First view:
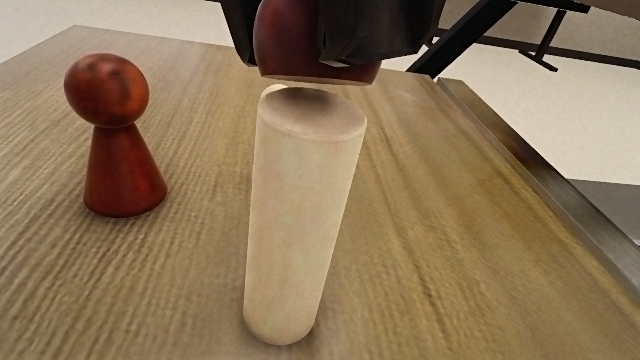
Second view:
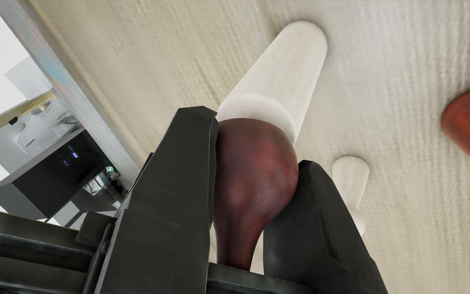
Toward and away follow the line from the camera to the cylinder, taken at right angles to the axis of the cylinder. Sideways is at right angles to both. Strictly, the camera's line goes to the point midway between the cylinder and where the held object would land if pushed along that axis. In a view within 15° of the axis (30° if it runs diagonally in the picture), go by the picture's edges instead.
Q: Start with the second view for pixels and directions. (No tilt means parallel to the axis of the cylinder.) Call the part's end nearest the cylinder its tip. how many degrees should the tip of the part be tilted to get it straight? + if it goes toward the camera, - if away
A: -14°
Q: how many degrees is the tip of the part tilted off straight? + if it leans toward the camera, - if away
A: +14°
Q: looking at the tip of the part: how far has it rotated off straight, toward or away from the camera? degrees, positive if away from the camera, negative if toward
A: -14°
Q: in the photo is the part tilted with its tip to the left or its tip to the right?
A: left
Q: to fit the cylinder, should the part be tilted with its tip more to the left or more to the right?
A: right
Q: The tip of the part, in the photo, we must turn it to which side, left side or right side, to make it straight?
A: right
